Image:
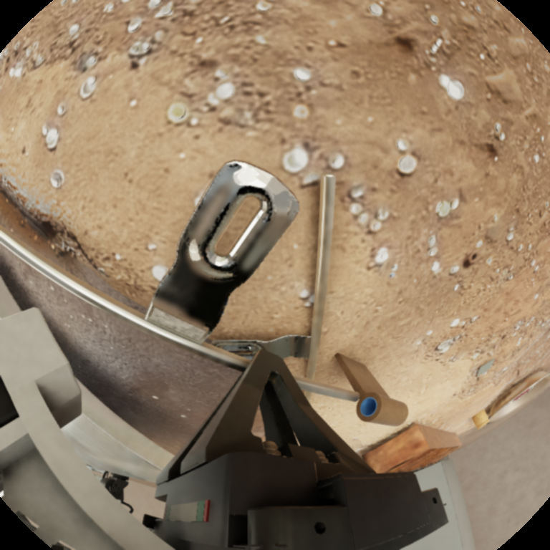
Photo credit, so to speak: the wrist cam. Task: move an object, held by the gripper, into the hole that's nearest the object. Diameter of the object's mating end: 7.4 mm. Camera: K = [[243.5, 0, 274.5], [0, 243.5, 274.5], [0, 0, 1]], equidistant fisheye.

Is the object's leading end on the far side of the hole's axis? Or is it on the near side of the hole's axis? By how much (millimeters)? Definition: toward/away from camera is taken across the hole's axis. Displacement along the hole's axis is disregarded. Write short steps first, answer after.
Leading end at (356, 397), hole at (368, 406)
Gap along the axis ≈ 6.3 mm
Pushed straight in, it lands at (361, 398)
Its miss has a component of 9.6 px to the far side
Scale that way ≈ 1.09 px/mm
Offset = 9.6 / 1.09 = 8.8 mm
Final answer: Far side, 8.8 mm
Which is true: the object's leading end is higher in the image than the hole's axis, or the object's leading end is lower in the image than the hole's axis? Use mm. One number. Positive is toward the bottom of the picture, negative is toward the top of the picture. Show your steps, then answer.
Leading end at (356, 397), hole at (368, 406)
Gap along the axis ≈ 6.3 mm
Pushed straight in, it lands at (361, 398)
Its miss has a component of 6.0 px toward the top of the picture
Scale that way ≈ 1.37 px/mm
Offset = 6.0 / 1.37 = 4.4 mm
Final answer: -4.4
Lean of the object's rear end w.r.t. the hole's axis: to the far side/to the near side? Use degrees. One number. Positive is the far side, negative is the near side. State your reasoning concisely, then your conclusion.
Leading end at (356, 397)
50 mm back along its center line: (304, 383)
If it were straight, that would be at (306, 379)
The difference has a component of 0.7 px to the far side
At about 1.07 px/mm, that's 0.7 / 1.07 = 0.7 mm
Its rear end leans asin(0.7 / 50) = 1° that way, so its leading end points to the near side
Final answer: 1
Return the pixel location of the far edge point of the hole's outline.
(361, 404)
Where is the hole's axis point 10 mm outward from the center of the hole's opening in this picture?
(360, 404)
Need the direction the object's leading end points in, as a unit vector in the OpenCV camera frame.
[0.81, 0.45, 0.37]
